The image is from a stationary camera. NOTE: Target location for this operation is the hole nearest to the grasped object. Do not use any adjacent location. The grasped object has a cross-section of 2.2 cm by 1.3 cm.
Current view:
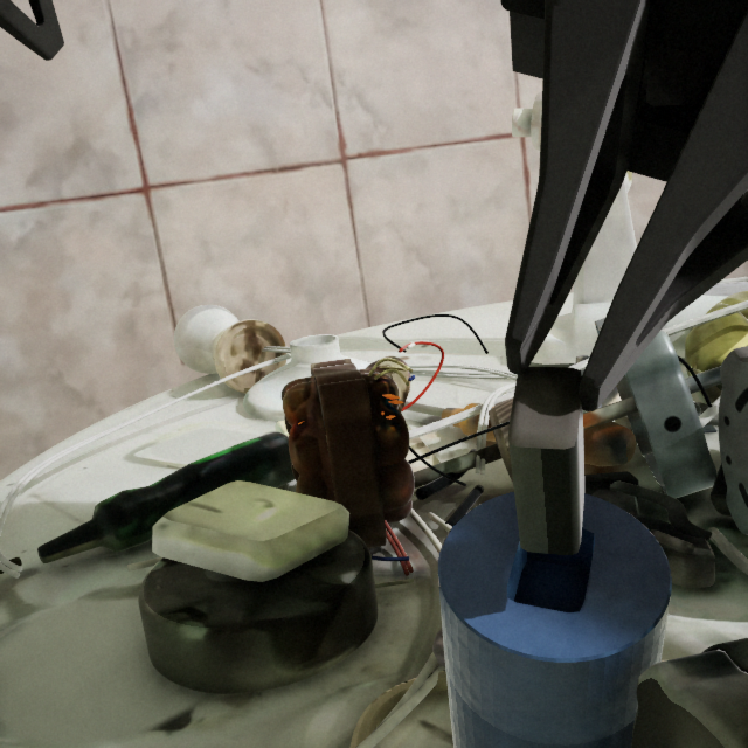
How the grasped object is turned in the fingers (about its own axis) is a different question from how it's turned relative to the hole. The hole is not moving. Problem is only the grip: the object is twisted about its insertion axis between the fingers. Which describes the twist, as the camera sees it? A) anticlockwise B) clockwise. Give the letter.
A
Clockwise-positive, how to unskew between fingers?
+16°
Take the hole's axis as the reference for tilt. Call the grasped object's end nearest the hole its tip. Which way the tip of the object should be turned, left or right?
It should be turned to the left.
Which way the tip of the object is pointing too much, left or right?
It points too much to the right.
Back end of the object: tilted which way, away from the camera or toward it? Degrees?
Toward the camera, 9°
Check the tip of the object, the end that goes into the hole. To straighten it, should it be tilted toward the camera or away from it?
Toward the camera
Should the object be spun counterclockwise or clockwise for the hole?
Clockwise
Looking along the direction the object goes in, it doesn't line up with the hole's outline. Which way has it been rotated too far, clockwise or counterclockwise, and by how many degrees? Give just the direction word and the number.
counterclockwise 5
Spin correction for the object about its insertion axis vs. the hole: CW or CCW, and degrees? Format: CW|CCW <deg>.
CW 5
